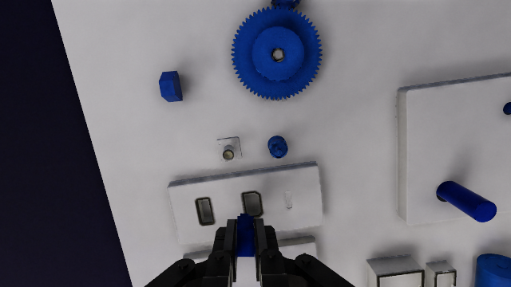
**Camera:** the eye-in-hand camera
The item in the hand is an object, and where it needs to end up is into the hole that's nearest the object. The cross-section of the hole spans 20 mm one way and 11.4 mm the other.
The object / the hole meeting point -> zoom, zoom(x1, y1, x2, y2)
zoom(190, 160, 290, 260)
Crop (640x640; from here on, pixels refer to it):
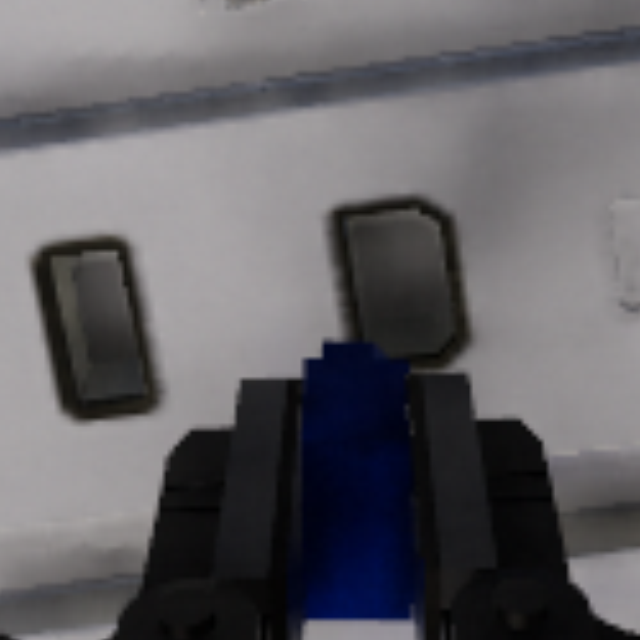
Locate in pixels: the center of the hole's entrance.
(401, 287)
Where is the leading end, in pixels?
(353, 405)
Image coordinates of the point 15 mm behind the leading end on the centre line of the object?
(355, 476)
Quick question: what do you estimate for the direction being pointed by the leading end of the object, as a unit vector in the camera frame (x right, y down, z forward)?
[-0.05, -0.25, 0.97]
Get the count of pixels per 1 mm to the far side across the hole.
7.6
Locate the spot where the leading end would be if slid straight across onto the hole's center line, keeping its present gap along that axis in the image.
(404, 332)
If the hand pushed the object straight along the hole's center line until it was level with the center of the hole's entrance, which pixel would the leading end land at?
(353, 357)
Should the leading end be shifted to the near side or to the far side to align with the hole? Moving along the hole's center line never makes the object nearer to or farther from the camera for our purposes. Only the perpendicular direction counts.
Near side
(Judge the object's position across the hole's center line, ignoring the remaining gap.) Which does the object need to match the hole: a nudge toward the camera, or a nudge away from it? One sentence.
It needs a nudge toward the camera.
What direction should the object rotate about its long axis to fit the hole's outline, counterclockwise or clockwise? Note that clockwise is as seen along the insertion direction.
Counterclockwise
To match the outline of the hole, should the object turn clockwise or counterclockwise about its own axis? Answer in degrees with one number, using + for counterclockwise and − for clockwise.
10
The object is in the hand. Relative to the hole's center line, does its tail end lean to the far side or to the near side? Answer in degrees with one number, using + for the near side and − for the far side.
0
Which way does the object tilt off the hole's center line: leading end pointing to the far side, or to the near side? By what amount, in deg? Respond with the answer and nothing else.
0°
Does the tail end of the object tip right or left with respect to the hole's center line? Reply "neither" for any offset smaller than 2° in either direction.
neither
